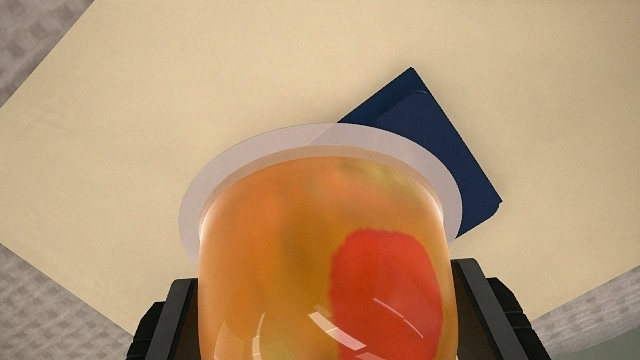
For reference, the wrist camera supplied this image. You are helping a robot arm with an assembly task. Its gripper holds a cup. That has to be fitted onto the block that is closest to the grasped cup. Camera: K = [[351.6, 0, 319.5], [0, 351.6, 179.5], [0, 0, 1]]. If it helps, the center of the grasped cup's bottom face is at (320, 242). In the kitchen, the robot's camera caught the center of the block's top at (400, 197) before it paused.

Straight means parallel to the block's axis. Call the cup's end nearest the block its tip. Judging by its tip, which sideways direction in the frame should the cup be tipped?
Left
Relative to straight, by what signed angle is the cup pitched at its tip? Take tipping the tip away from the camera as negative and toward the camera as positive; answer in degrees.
+17°
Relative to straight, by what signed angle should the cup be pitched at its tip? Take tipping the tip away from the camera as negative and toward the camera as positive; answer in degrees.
-17°
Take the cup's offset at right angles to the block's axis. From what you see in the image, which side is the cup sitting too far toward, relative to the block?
The left
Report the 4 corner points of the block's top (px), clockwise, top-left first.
(287, 185), (423, 81), (508, 208), (383, 285)
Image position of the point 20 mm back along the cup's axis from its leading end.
(324, 299)
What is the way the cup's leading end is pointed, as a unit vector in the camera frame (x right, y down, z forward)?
[-0.05, -0.68, 0.73]
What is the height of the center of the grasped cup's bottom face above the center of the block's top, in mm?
20.1 mm
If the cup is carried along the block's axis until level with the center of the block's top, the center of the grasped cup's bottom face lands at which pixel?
(318, 211)
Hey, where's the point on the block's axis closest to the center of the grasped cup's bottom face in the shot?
(415, 226)
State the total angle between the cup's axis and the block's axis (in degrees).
18°
